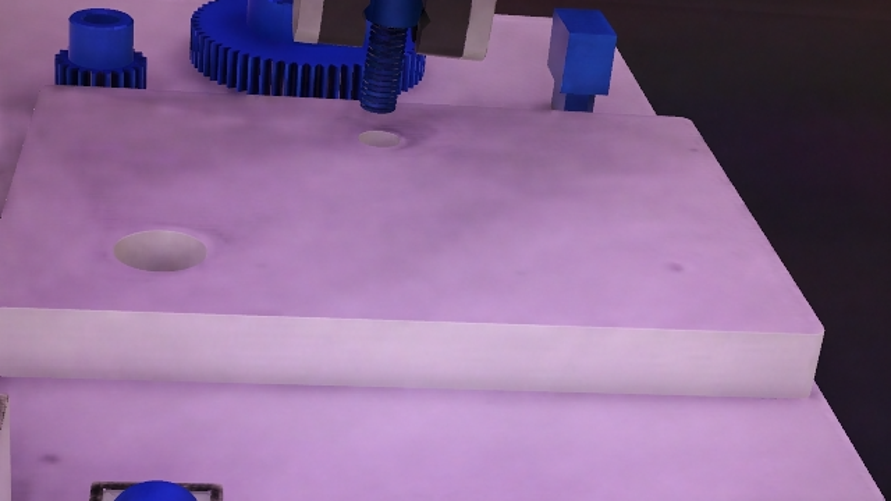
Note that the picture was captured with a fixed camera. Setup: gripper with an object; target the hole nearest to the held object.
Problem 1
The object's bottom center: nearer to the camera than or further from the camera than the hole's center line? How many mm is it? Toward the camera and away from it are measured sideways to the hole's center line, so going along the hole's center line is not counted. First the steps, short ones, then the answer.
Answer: Bottom at (377, 106), hole at (379, 138)
Gap along the axis ≈ 6.1 mm
Pushed straight in, it lands at (375, 132)
Its miss has a component of 5.8 px further from the camera
Scale that way ≈ 1.72 px/mm
Offset = 5.8 / 1.72 = 3.4 mm
Answer: further, 3.4 mm

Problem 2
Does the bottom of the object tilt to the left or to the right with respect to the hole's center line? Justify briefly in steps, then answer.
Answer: Bottom at (377, 106)
20 mm back along its center line: (389, 20)
If it were straight, that would be at (384, 19)
The difference has a component of 5.2 px to the right
At about 4.69 px/mm, that's 5.2 / 4.69 = 1.1 mm
Its back end leans asin(1.1 / 20) = 3° that way, so its bottom points to the left
Answer: left

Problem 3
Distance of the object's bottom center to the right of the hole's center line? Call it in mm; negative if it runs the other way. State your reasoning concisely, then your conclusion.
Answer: Bottom at (377, 106), hole at (379, 138)
Gap along the axis ≈ 6.1 mm
Pushed straight in, it lands at (375, 132)
Its miss has a component of 4.9 px to the left
Scale that way ≈ 4.56 px/mm
Offset = 4.9 / 4.56 = 1.1 mm
Answer: -1.1

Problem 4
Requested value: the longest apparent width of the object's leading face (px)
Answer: 38 px

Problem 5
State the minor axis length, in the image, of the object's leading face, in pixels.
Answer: 14 px

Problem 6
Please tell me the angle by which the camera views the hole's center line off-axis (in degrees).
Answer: 68°

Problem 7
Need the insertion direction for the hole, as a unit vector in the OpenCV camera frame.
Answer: [-0.10, 0.89, 0.44]

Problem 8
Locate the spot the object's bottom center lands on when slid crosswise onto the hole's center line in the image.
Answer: (381, 112)
